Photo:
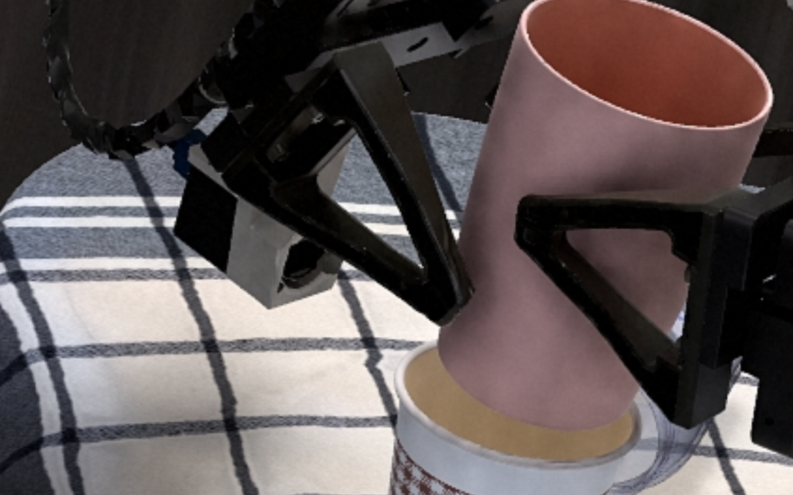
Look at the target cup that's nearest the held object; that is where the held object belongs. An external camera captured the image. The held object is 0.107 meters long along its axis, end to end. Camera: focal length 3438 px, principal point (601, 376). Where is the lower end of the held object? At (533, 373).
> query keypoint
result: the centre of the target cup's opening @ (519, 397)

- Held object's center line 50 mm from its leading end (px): (585, 230)
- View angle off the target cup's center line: 62°
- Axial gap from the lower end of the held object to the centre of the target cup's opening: 0.0075 m
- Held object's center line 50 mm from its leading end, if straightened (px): (571, 221)
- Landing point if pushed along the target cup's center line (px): (527, 396)

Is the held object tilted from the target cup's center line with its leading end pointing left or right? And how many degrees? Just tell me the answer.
Left, 5°

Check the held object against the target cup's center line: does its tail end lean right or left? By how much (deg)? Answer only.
Right, 5°

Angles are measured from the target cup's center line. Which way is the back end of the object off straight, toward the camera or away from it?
Toward the camera, by 3°.

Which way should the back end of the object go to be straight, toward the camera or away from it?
Away from the camera, by 3°.

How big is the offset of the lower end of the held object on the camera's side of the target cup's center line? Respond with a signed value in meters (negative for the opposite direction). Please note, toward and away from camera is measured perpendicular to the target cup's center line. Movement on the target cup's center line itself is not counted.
-0.0017
